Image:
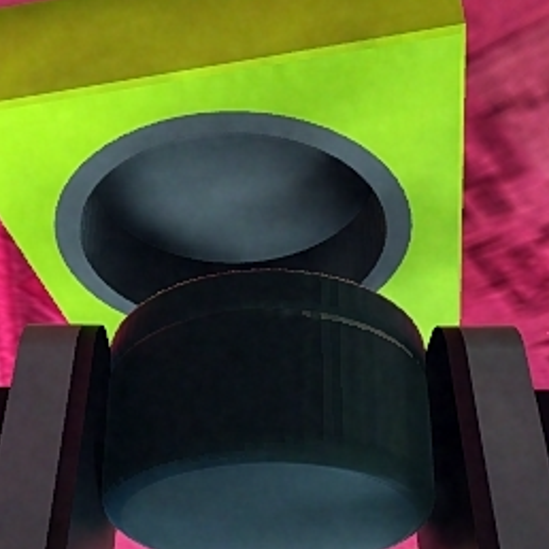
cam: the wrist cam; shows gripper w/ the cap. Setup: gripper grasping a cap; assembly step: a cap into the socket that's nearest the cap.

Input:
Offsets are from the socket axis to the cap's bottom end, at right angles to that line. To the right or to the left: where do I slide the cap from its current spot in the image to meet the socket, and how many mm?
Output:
To the left, 4 mm

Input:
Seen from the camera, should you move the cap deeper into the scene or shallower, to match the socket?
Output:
Deeper

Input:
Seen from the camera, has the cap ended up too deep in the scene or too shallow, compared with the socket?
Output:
Too shallow
